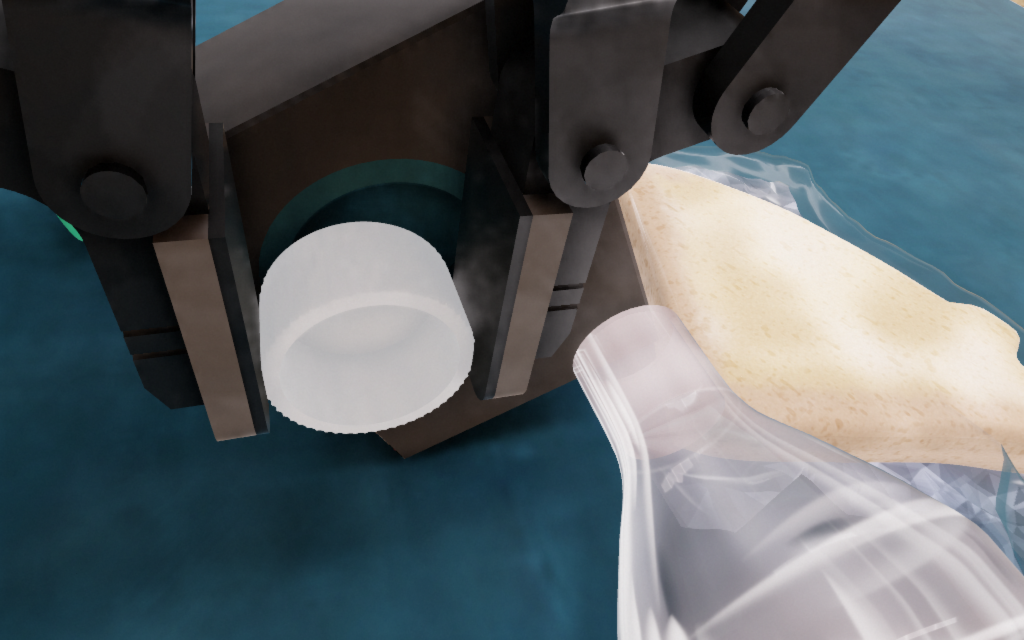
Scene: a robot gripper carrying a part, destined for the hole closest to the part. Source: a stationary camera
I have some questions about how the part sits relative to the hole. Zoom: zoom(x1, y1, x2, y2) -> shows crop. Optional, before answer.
zoom(50, 0, 580, 530)
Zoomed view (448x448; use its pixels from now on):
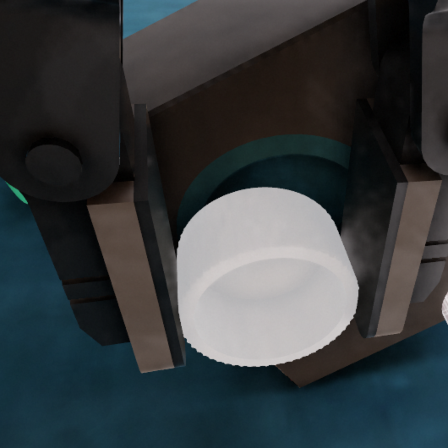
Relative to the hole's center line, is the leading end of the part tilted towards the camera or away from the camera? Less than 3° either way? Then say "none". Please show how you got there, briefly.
Leading end at [260, 246]
10 mm back along its center line: [267, 282]
If it were straight, that would be at [267, 282]
The difference has a component of 0.4 px towards the camera
At about 3.71 px/mm, that's 0.4 / 3.71 = 0.1 mm
Its rear end leans asin(0.1 / 10) = 1° that way, so its leading end points away from the camera
Answer: none
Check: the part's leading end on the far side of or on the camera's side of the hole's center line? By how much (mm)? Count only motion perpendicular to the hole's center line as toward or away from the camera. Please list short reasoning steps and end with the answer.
Leading end at [260, 246], hole at [288, 226]
Gap along the axis ≈ 2.3 mm
Pushed straight in, it lands at [258, 238]
Its miss has a component of 6.0 px away from the camera
Scale that way ≈ 3.76 px/mm
Offset = 6.0 / 3.76 = 1.6 mm
Answer: 1.6 mm to the far side
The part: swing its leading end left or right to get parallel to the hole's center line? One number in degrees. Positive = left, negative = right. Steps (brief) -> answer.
Leading end at [260, 246]
10 mm back along its center line: [267, 282]
If it were straight, that would be at [267, 282]
The difference has a component of 0.4 px left
At about 5.54 px/mm, that's 0.4 / 5.54 = 0.1 mm
Its rear end leans asin(0.1 / 10) = 1° that way, so its leading end points right
Answer: 1
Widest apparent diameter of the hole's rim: 172 px
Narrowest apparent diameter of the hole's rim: 128 px
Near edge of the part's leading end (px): [243, 184]
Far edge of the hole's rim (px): [300, 282]
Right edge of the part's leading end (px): [335, 230]
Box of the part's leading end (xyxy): [178, 183, 336, 299]
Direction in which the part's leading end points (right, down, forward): [-0.28, -0.70, 0.66]
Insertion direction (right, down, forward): [-0.29, -0.70, 0.65]
